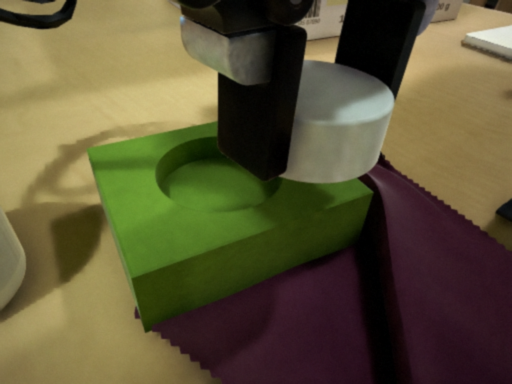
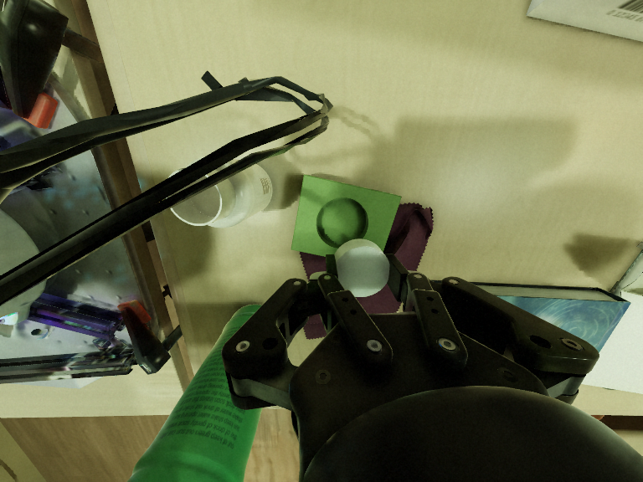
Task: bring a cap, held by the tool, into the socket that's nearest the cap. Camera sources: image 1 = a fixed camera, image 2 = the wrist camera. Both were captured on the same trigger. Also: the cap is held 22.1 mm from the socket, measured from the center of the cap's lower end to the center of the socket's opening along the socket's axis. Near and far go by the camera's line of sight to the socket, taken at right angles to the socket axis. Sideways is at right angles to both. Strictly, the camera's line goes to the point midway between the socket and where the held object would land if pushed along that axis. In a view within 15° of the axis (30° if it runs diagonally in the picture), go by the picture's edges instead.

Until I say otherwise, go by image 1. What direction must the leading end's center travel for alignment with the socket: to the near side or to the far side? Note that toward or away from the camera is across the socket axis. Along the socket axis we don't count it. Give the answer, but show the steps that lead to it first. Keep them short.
Image 1: leading end at (307, 141), socket at (220, 169)
Image 2: leading end at (358, 263), socket at (342, 224)
Let g be the gap along the axis, d the offset away from image 1's camera, and s the offset to the right in image 1
s ≈ 29.2 mm
In image 1 it looks 8.6 mm out along the axis: 0.81 g + 0.58 d - 0.07 s = 8.6
In image 2 it looks 2.5 mm across the axis (right is positive): 0.89 d + 0.46 s = 2.5
Solving: g = 21.9 mm, d = -12.3 mm
So: far side

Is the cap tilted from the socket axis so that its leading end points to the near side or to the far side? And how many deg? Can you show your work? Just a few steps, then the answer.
If it were straight, the cap would be seen about 59° from end-on
It's seen about 60° from end-on
Its back end leans 60 - 59 = 1° to the far side, so its leading end points to the near side
So: 1° to the near side
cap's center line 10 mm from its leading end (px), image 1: (312, 112)
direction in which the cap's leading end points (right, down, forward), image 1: [-0.06, 0.78, 0.62]
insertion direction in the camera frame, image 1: [-0.05, 0.77, 0.63]
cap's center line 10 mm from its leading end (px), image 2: (360, 268)
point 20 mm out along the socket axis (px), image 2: (344, 230)
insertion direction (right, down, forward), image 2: [0.02, -0.32, 0.95]
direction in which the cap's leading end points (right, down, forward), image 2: [0.00, -0.32, 0.95]
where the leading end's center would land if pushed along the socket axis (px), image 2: (354, 253)
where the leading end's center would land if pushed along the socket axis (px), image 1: (298, 195)

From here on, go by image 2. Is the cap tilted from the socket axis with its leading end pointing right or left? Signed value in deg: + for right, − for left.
-1

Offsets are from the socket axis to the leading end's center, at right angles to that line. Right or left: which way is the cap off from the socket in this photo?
It's off to the right.

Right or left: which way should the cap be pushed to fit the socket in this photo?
It should be pushed to the left.
